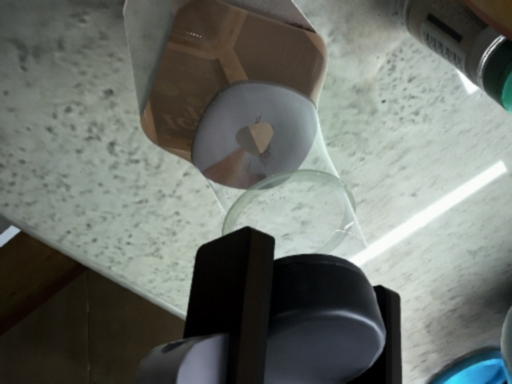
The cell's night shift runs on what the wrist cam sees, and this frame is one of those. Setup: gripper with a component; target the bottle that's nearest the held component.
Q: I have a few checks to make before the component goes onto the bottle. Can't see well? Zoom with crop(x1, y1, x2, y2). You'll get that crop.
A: crop(170, 74, 480, 384)
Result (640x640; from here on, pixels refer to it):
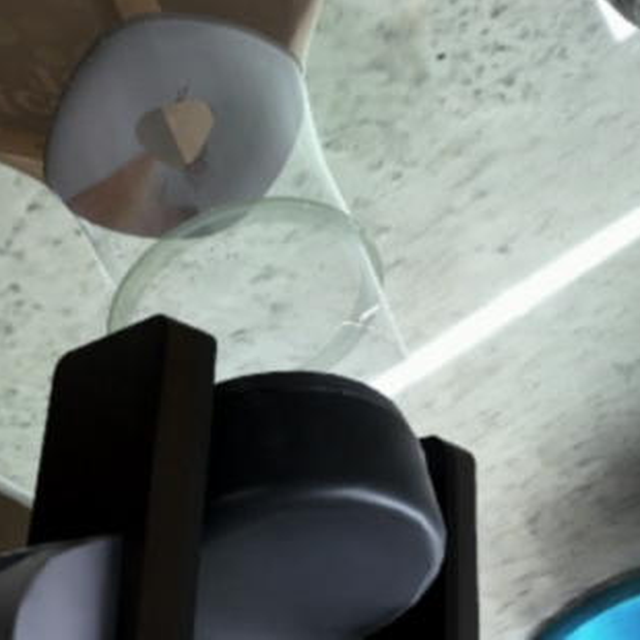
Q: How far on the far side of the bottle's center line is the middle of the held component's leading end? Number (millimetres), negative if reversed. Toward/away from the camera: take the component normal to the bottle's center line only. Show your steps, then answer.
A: Leading end at (255, 474), bottle at (298, 414)
Gap along the axis ≈ 3.9 mm
Pushed straight on, it lands at (246, 449)
Its miss has a component of 13.7 px away from the camera
Scale that way ≈ 4.81 px/mm
Offset = 13.7 / 4.81 = 2.8 mm
Answer: 2.8
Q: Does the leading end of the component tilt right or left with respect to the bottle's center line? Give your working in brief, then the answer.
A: Leading end at (255, 474)
10 mm back along its center line: (273, 544)
If it were straight, that would be at (281, 541)
The difference has a component of 8.3 px left
At about 8.55 px/mm, that's 8.3 / 8.55 = 1.0 mm
Its back end leans asin(1.0 / 10) = 6° that way, so its leading end points right
Answer: right
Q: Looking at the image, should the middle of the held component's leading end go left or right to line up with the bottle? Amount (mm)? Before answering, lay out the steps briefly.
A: Leading end at (255, 474), bottle at (298, 414)
Gap along the axis ≈ 3.9 mm
Pushed straight on, it lands at (246, 449)
Its miss has a component of 61.2 px left
Scale that way ≈ 7.98 px/mm
Offset = 61.2 / 7.98 = 7.7 mm
Answer: right, 7.7 mm
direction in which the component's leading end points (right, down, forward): [-0.16, -0.67, 0.72]
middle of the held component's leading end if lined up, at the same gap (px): (308, 438)
